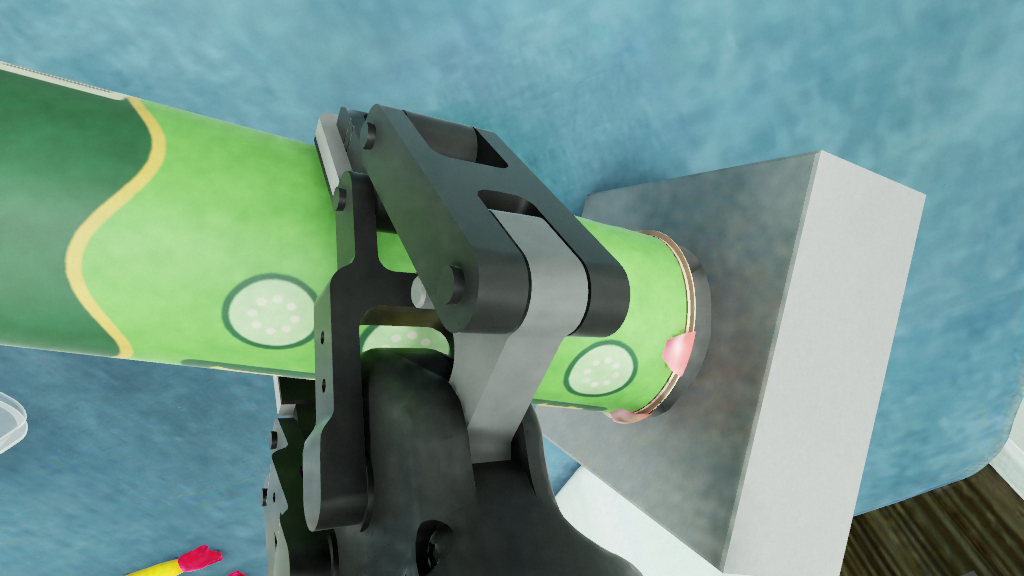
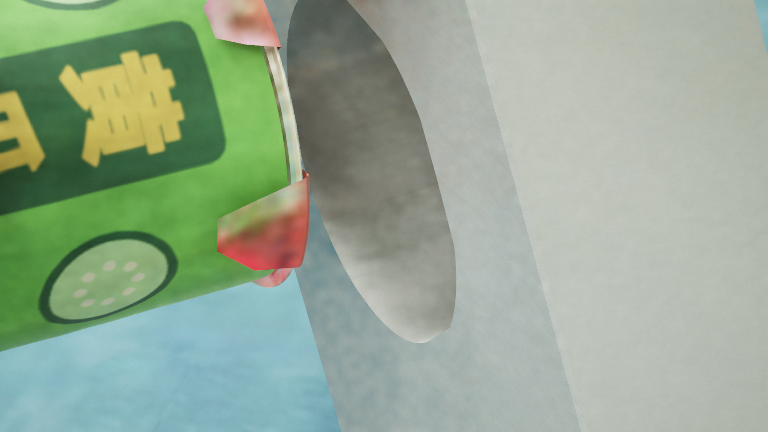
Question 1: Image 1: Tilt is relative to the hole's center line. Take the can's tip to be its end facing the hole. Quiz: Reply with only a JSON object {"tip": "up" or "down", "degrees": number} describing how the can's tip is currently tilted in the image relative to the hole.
{"tip": "up", "degrees": 3}

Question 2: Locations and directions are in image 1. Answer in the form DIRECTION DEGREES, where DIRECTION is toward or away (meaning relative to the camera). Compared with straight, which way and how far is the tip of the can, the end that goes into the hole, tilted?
away 3

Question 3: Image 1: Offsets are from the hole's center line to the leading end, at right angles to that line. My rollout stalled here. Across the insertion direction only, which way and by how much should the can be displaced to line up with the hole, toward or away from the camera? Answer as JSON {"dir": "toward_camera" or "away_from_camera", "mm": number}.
{"dir": "away_from_camera", "mm": 18.7}

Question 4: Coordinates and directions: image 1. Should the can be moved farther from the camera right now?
Yes

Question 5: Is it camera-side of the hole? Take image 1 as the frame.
Yes.
